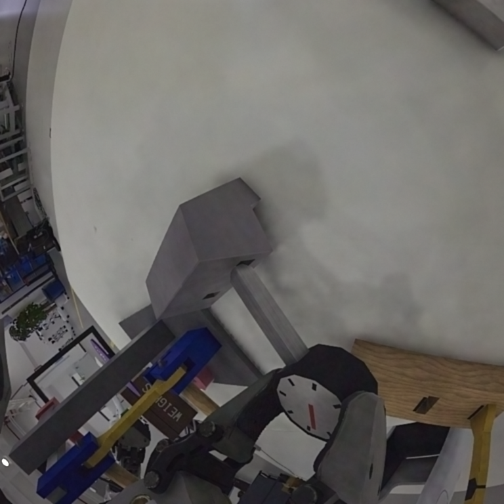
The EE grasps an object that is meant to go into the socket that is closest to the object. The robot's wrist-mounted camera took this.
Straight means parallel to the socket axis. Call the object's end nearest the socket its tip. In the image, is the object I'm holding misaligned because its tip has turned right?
No
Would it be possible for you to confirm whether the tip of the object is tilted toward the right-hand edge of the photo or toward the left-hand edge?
It is tilted toward the left-hand edge.
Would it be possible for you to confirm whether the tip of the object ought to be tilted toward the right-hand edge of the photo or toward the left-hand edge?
It ought to be tilted toward the right-hand edge.
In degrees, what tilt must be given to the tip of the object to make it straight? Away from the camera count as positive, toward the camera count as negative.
+2.3°
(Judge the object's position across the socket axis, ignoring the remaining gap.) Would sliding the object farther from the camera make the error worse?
No
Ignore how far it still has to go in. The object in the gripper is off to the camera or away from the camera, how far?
To the camera, 9.5 mm.
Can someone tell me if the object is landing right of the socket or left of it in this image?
It's landing left of it.
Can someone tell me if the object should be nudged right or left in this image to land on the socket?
It should be nudged right.
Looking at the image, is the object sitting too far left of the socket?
Yes
